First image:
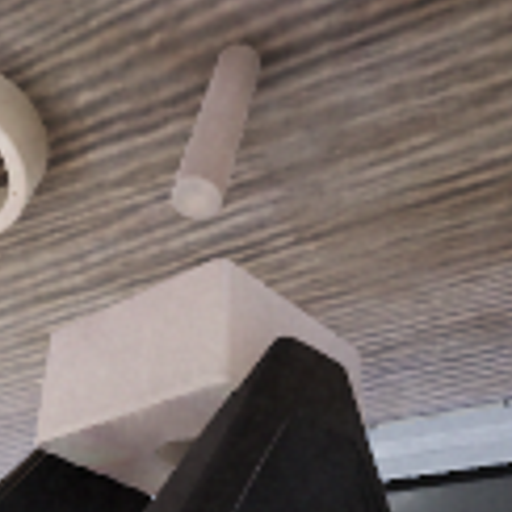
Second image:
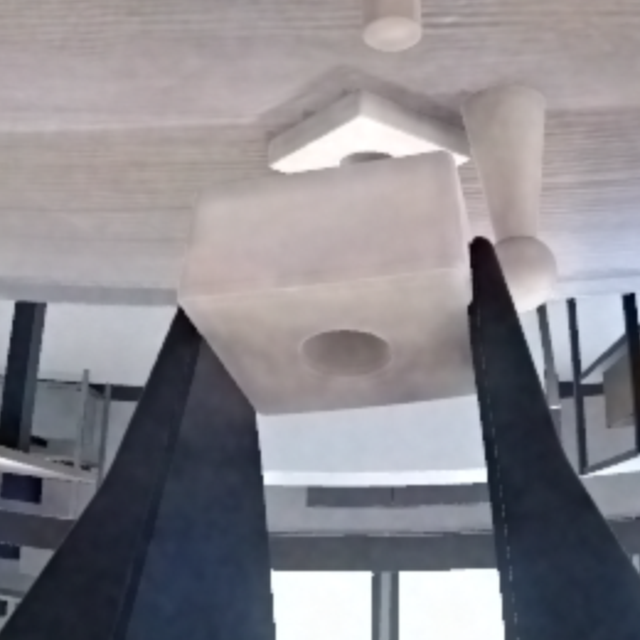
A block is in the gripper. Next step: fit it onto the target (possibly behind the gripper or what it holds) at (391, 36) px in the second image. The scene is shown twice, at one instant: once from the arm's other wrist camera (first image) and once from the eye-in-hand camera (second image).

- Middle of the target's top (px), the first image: (196, 199)
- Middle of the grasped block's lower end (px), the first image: (204, 343)
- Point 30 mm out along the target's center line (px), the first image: (155, 326)
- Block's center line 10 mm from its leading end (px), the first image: (201, 413)
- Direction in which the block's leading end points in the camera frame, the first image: [0.06, -0.81, 0.59]
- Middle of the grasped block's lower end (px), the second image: (348, 243)
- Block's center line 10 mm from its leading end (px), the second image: (346, 312)
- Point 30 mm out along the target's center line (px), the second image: (399, 234)
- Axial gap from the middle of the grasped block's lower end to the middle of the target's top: 32.1 mm
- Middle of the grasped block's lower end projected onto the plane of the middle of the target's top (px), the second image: (346, 26)
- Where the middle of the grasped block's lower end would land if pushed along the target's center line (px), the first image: (239, 202)
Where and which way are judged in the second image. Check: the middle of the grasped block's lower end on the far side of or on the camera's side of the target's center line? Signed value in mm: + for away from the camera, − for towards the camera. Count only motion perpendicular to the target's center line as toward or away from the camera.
-2.9
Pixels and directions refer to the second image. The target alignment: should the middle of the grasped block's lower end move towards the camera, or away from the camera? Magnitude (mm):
2.9 mm away
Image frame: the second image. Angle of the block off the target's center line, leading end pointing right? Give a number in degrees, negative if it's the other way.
0
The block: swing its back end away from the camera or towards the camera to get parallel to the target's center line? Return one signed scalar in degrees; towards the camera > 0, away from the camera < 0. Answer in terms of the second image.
-18
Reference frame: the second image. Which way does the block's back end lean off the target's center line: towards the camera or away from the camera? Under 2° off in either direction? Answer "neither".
Towards
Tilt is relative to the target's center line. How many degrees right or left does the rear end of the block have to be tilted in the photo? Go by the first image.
11° left.
